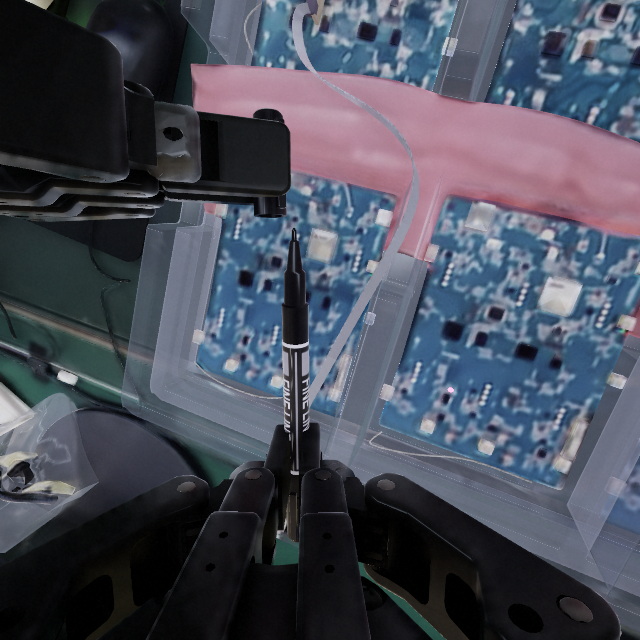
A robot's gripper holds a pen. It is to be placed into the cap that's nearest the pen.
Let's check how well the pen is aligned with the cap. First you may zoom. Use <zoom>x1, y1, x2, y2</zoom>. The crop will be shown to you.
<zoom>240, 170, 390, 320</zoom>
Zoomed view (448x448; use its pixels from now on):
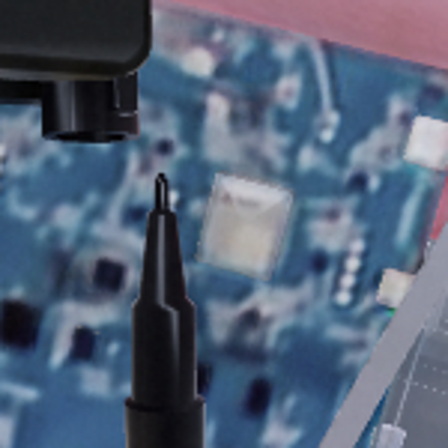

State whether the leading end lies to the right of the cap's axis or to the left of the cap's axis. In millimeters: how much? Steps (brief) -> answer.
Leading end at (161, 172), cap at (91, 136)
Gap along the axis ≈ 4.1 mm
Pushed straight in, it lands at (161, 134)
Its miss has a component of 70.0 px to the right
Scale that way ≈ 9.03 px/mm
Offset = 70.0 / 9.03 = 7.8 mm
Final answer: 7.8 mm right

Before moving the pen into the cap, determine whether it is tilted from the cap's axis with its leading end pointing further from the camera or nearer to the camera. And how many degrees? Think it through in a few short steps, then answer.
If it were straight, the pen would be seen about 84° from end-on
It's seen about 96° from end-on
Its rear end leans 96 - 84 = 12° further from the camera, so its leading end points nearer to the camera
Final answer: 12° nearer

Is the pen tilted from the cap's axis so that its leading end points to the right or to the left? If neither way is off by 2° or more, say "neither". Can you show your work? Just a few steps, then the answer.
Leading end at (161, 172)
20 mm back along its center line: (163, 347)
If it were straight, that would be at (161, 353)
The difference has a component of 3.5 px to the right
At about 8.71 px/mm, that's 3.5 / 8.71 = 0.4 mm
Its rear end leans asin(0.4 / 20) = 1° that way, so its leading end points to the left
Final answer: neither

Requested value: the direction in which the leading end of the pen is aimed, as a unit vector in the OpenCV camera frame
[0.01, -0.94, -0.33]

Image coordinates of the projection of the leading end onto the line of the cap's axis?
(91, 173)
